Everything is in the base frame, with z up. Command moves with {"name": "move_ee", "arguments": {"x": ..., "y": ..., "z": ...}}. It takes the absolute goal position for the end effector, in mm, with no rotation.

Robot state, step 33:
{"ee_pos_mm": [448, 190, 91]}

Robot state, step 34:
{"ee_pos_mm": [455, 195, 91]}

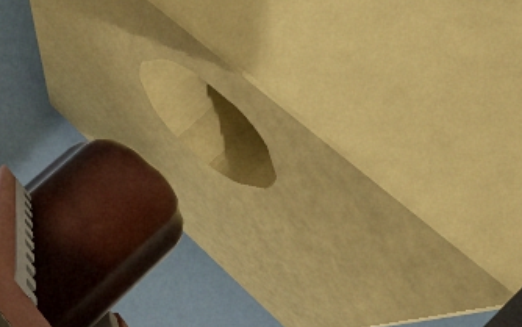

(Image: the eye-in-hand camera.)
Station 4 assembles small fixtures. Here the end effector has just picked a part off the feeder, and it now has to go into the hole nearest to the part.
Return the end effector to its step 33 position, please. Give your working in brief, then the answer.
Now at [455, 195, 91]
Move by [-7, -5, 0]
x: 455 - 7 = 448
y: 195 - 5 = 190
z: 91 + 0 = 91
=> {"name": "move_ee", "arguments": {"x": 448, "y": 190, "z": 91}}
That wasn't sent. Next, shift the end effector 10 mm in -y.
{"name": "move_ee", "arguments": {"x": 455, "y": 185, "z": 91}}
